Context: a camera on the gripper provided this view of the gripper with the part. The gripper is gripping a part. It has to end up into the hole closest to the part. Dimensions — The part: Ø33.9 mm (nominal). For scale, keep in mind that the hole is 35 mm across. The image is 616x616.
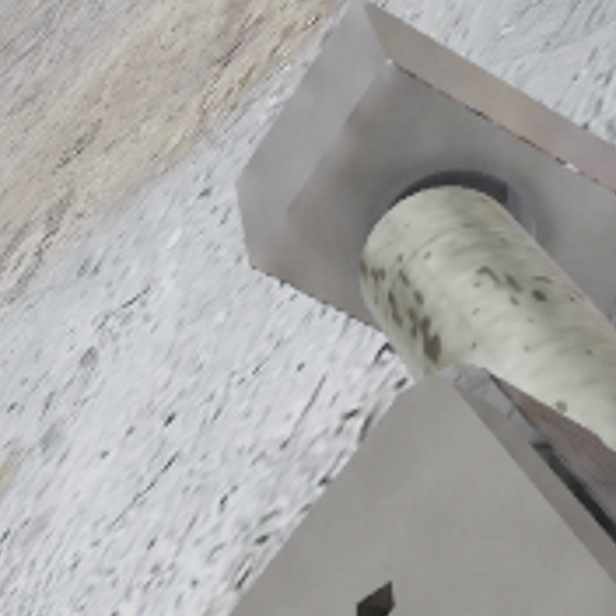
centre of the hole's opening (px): (456, 245)
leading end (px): (442, 266)
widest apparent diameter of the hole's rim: 164 px
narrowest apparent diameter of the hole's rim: 146 px
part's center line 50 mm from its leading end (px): (521, 367)
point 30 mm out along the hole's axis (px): (481, 304)
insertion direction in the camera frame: [-0.29, -0.38, 0.88]
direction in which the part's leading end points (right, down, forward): [-0.40, -0.33, 0.85]
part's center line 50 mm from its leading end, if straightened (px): (489, 380)
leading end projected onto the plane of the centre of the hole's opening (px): (422, 217)
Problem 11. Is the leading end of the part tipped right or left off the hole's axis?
left
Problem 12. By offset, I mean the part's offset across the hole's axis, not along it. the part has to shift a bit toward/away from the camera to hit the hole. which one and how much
away, 9.1 mm
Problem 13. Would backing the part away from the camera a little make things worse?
No
